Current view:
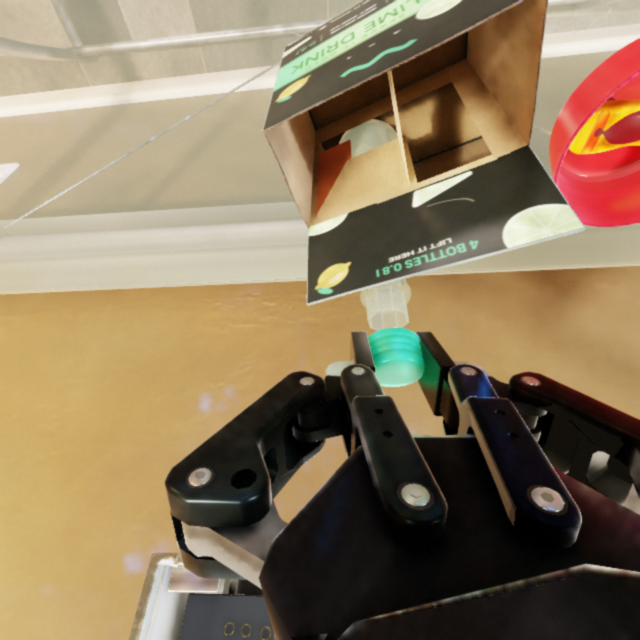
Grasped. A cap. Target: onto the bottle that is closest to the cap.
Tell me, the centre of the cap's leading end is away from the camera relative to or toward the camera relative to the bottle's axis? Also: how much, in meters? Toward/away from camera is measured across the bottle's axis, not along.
0.002 m away

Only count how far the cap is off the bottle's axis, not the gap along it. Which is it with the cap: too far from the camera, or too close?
Too far from the camera, 2 mm.

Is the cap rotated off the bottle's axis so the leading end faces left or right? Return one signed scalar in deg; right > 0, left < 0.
-1

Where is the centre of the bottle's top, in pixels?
[388, 320]

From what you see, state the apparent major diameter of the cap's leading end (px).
57

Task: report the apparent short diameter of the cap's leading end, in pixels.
31

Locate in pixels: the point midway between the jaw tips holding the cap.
[390, 349]

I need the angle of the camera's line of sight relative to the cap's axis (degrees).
57

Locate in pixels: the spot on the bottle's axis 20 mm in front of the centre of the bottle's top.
[392, 356]

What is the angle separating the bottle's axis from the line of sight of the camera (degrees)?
53

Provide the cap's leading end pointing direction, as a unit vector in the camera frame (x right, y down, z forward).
[0.00, -0.79, 0.61]

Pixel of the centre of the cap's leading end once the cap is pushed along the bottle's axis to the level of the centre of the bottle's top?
[388, 322]
